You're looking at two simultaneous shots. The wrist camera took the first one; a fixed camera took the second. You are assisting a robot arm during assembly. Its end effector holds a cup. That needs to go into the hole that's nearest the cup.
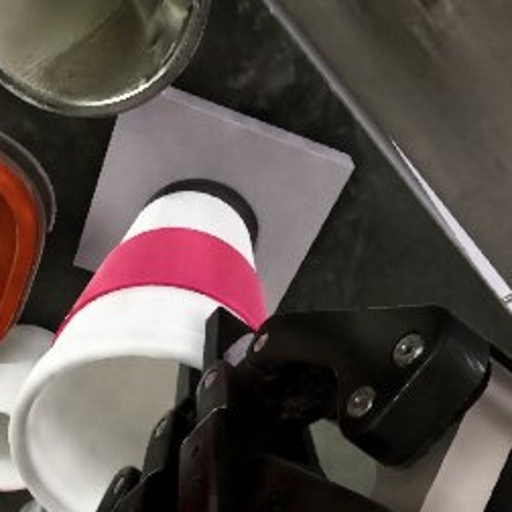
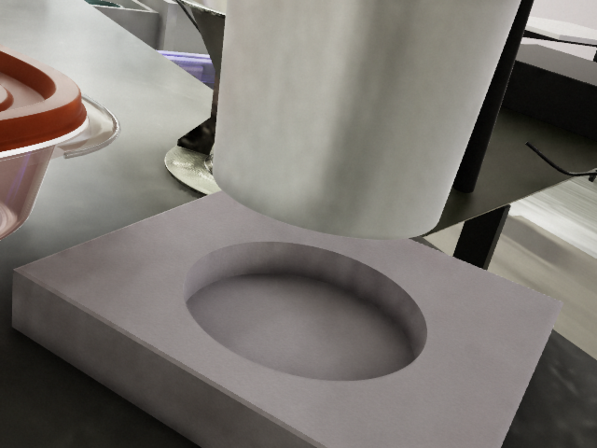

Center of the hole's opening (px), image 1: [197, 235]
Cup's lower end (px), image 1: [189, 247]
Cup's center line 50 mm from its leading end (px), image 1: [180, 291]
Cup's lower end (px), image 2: [325, 194]
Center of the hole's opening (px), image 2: [306, 300]
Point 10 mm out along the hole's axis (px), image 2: [313, 271]
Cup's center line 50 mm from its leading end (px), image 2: [364, 21]
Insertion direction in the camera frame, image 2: [-0.20, 0.89, 0.41]
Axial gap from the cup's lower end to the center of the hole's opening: 31.3 mm
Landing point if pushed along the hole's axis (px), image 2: [303, 285]
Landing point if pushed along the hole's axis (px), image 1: [193, 223]
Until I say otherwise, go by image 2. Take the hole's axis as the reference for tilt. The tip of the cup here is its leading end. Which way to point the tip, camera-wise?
Away from the camera.
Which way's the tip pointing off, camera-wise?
Toward the camera.
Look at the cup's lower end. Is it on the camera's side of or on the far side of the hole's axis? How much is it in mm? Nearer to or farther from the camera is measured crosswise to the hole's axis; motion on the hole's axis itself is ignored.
Far side, 8.6 mm
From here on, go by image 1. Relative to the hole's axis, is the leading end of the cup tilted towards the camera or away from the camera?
Away
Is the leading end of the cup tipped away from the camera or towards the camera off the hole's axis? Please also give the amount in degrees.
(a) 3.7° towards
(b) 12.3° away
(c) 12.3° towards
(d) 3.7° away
d
